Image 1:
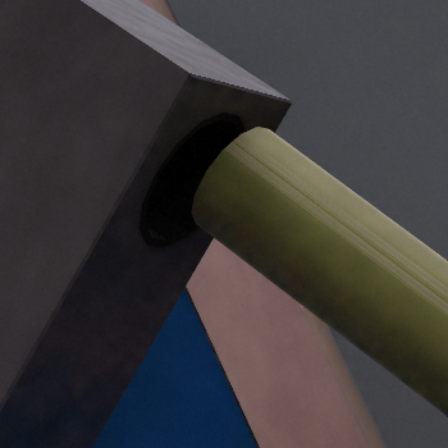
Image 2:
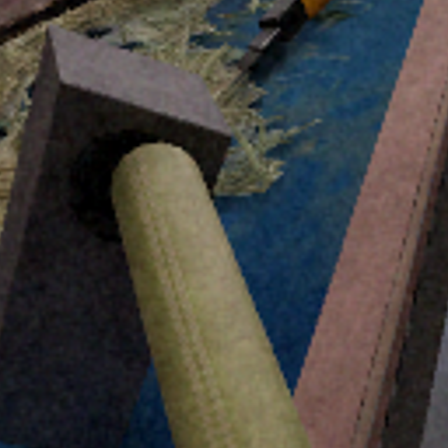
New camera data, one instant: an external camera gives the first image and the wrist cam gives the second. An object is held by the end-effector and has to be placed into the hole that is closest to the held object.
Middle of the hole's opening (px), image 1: (193, 180)
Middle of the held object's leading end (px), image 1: (232, 176)
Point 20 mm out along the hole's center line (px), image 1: (276, 238)
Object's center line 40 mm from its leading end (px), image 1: (399, 302)
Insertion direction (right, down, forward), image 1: [-0.70, -0.52, 0.48]
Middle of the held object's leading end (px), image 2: (156, 187)
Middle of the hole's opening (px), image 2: (129, 189)
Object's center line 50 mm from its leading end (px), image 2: (197, 309)
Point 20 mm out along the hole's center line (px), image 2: (140, 228)
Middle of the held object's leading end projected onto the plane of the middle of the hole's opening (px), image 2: (154, 180)
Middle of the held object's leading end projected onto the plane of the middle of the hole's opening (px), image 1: (216, 165)
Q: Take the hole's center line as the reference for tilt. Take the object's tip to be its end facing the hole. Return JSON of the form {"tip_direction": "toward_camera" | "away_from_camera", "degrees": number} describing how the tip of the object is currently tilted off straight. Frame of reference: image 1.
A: {"tip_direction": "toward_camera", "degrees": 1.9}
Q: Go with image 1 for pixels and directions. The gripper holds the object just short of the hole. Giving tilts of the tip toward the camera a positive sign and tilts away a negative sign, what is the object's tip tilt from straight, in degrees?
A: +1.9°
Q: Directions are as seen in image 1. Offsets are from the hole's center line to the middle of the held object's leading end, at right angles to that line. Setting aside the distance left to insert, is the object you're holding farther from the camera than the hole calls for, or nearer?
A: Farther
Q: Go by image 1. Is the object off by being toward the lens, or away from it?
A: Away from the lens, 4 mm.
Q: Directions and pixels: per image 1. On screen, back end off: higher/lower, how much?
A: Lower, 2.4°
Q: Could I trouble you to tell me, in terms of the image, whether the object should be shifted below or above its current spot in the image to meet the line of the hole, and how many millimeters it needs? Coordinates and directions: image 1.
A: Below, 5 mm
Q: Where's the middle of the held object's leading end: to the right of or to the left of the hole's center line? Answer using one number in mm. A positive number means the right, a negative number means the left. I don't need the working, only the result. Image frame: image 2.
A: 6
